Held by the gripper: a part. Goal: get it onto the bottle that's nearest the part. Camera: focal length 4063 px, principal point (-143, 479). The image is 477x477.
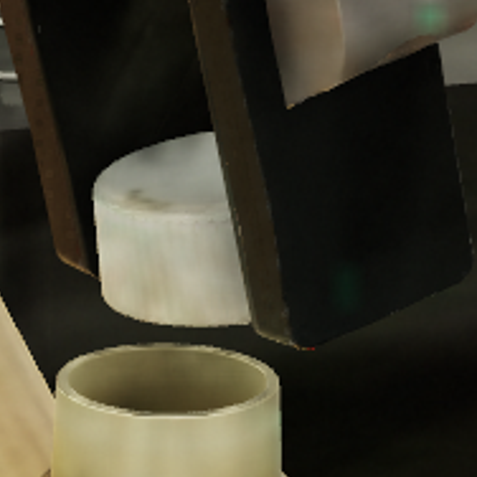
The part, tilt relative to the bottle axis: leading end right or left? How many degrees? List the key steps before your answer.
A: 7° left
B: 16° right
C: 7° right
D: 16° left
Leading end at (241, 279)
10 mm back along its center line: (230, 180)
If it were straight, that would be at (243, 179)
The difference has a component of 13.2 px left
At about 10.51 px/mm, that's 13.2 / 10.51 = 1.3 mm
Its back end leans asin(1.3 / 10) = 7° that way, so its leading end points right
Answer: C
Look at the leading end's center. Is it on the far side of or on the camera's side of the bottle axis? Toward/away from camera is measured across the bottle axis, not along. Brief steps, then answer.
Leading end at (241, 279), bottle at (167, 378)
Gap along the axis ≈ 7.4 mm
Pushed straight on, it lands at (240, 351)
Its miss has a component of 27.2 px away from the camera
Scale that way ≈ 3.37 px/mm
Offset = 27.2 / 3.37 = 8.1 mm
Answer: Far side
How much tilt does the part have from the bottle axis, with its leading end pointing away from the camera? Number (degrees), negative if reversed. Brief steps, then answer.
Leading end at (241, 279)
10 mm back along its center line: (230, 180)
If it were straight, that would be at (243, 179)
The difference has a component of 0.7 px towards the camera
At about 2.95 px/mm, that's 0.7 / 2.95 = 0.2 mm
Its back end leans asin(0.2 / 10) = 1° that way, so its leading end points away from the camera
Answer: 1
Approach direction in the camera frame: [0.02, 0.94, 0.35]
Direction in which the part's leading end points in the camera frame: [0.14, 0.92, 0.36]
